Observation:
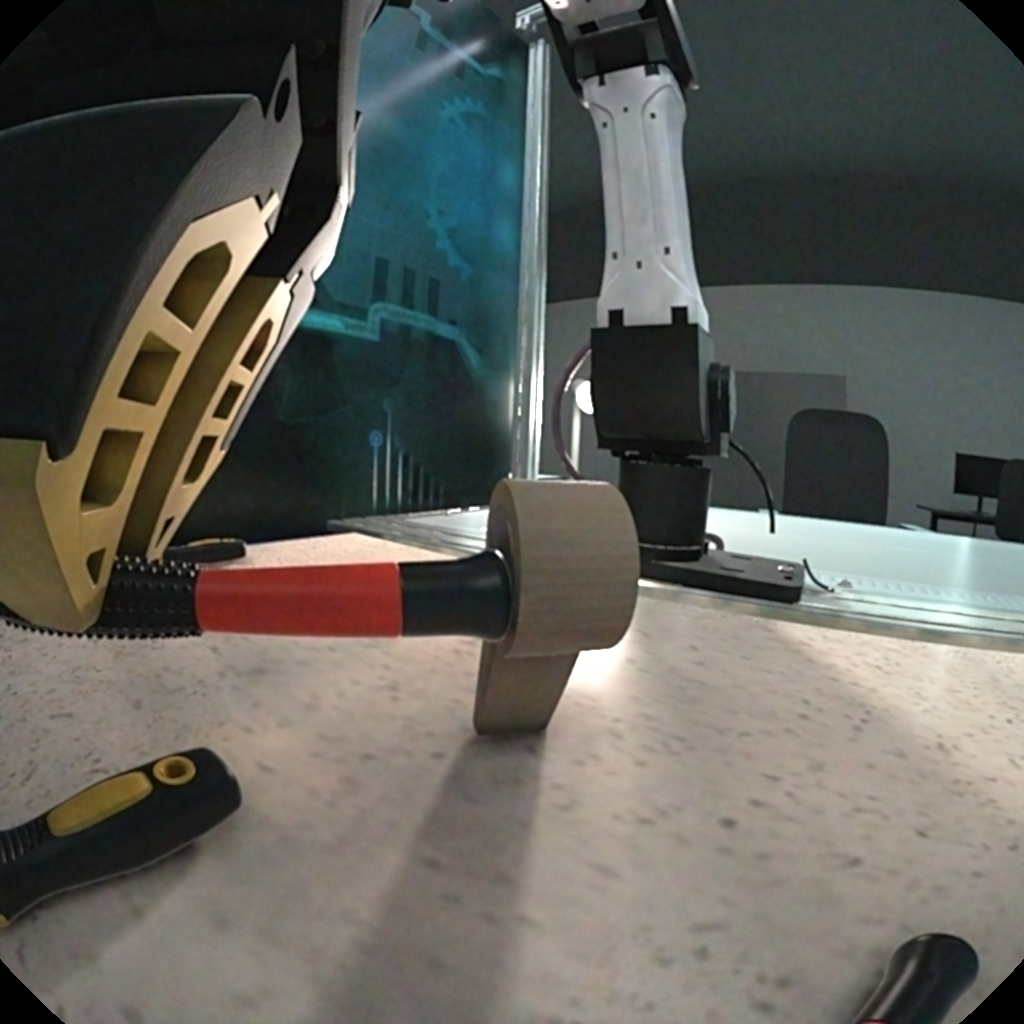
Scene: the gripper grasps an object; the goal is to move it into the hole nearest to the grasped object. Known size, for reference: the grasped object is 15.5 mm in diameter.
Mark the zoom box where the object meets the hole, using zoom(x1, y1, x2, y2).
zoom(120, 290, 630, 800)
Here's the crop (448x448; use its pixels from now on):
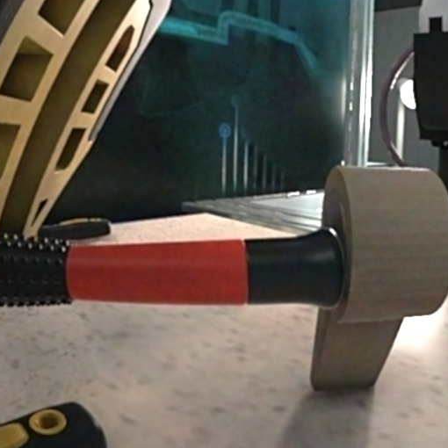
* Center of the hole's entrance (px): [333, 244]
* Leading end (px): [334, 268]
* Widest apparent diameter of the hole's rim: 96 px
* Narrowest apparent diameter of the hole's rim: 20 px
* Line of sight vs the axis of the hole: 78 degrees
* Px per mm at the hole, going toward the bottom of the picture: 4.9
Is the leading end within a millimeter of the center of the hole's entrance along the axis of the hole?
Yes
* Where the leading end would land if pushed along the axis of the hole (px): [338, 268]
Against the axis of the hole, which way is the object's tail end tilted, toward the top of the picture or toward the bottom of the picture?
Down
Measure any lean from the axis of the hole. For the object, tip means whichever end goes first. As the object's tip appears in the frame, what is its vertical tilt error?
Tip tilted up
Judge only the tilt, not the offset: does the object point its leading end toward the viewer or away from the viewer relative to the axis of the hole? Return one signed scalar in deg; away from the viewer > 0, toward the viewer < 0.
7
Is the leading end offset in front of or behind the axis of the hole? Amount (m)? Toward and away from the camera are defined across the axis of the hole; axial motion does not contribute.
0.004 m in front
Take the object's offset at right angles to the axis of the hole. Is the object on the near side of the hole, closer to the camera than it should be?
Yes
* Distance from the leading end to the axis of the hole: 0.006 m
